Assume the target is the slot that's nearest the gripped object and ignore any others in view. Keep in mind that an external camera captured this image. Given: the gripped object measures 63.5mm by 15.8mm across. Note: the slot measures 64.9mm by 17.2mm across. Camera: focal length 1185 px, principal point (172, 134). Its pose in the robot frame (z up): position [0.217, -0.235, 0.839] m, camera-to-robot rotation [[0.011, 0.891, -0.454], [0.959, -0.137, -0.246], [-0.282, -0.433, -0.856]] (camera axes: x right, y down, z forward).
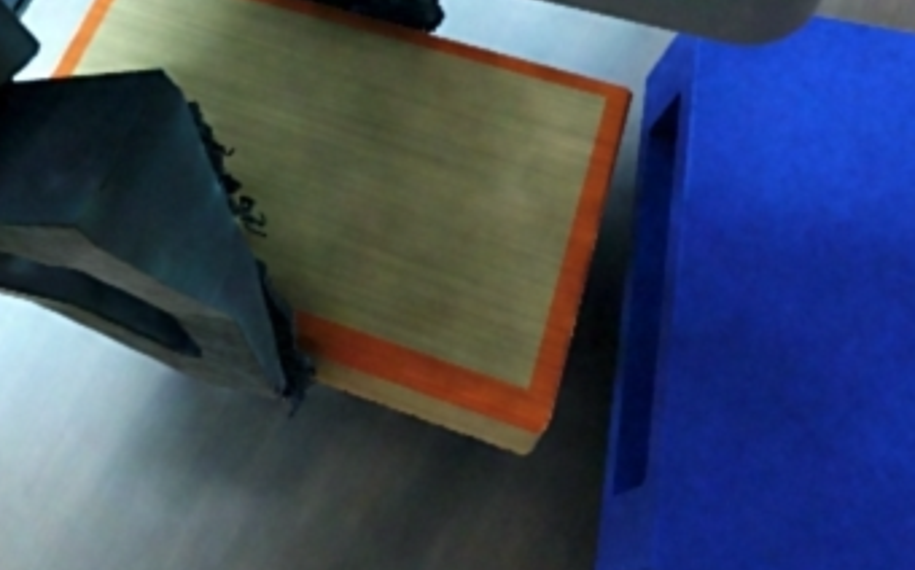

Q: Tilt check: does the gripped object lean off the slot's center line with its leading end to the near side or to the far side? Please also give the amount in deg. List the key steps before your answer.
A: If it were straight, the gripped object would be seen about 78° from end-on
It's seen about 85° from end-on
Its back end leans 85 - 78 = 7° to the far side, so its leading end points to the near side
So: 7 degrees to the near side

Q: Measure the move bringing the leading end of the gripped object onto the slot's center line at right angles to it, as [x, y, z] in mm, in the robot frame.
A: [0.9, -0.8, -2.0]

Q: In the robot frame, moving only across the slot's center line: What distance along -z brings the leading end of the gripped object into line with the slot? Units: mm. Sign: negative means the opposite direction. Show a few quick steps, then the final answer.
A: Move toward the bottom of the picture ≈ 1.7 mm, along [0.89, -0.32, -0.33]
Move to the far side ≈ 1.6 mm, along [-0.39, -0.12, -0.91]
z: 1.7 × -0.33 + 1.6 × -0.91 = -2.0 mm
So: 2.0

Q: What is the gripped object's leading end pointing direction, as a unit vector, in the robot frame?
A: [0.39, 0.91, -0.16]

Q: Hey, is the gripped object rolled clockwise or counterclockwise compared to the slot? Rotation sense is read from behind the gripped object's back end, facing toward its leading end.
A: Counterclockwise

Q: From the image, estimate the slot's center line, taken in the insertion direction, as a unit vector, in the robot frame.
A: [0.25, 0.94, -0.24]

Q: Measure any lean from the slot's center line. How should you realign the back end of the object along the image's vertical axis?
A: Tilt it down

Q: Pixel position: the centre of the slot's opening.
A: (647, 288)

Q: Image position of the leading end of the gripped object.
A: (585, 264)

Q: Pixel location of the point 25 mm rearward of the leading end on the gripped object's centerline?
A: (433, 216)

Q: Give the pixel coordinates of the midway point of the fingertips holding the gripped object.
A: (328, 189)

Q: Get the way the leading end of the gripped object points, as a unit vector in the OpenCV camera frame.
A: [0.92, 0.29, -0.26]

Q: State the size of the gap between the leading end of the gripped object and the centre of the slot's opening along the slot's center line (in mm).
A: 10.5

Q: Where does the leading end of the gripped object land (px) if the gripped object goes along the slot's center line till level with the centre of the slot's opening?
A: (652, 278)
